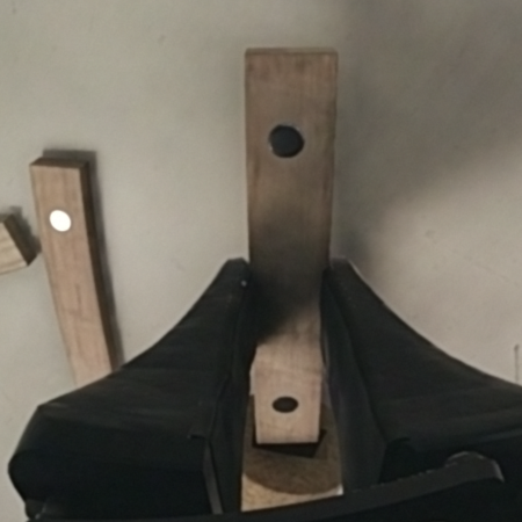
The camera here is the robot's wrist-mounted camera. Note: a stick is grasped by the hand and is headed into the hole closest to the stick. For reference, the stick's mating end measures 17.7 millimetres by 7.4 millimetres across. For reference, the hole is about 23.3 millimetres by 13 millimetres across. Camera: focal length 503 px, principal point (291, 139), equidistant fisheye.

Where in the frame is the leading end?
(287, 434)
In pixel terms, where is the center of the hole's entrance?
(290, 439)
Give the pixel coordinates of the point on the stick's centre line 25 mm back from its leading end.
(287, 377)
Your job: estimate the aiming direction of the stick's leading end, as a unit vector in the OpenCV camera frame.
[-0.01, 0.95, 0.31]
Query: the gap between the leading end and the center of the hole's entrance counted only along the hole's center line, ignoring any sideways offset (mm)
5.0
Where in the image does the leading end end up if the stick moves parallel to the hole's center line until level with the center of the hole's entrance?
(283, 443)
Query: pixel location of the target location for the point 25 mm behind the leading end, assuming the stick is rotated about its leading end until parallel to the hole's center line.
(310, 380)
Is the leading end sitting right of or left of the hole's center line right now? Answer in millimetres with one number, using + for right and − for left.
-1.6
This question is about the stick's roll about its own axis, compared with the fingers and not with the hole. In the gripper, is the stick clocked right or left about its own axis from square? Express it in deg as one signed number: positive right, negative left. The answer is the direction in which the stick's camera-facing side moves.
0
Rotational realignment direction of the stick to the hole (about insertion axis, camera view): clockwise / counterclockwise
clockwise
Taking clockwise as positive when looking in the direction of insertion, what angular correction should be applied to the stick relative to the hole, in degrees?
5°
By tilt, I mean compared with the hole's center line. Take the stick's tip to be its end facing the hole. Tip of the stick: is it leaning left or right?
Right.
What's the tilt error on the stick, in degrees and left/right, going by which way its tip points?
13° right
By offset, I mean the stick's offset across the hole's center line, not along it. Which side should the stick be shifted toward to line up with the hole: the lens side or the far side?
the far side
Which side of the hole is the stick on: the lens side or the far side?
the lens side
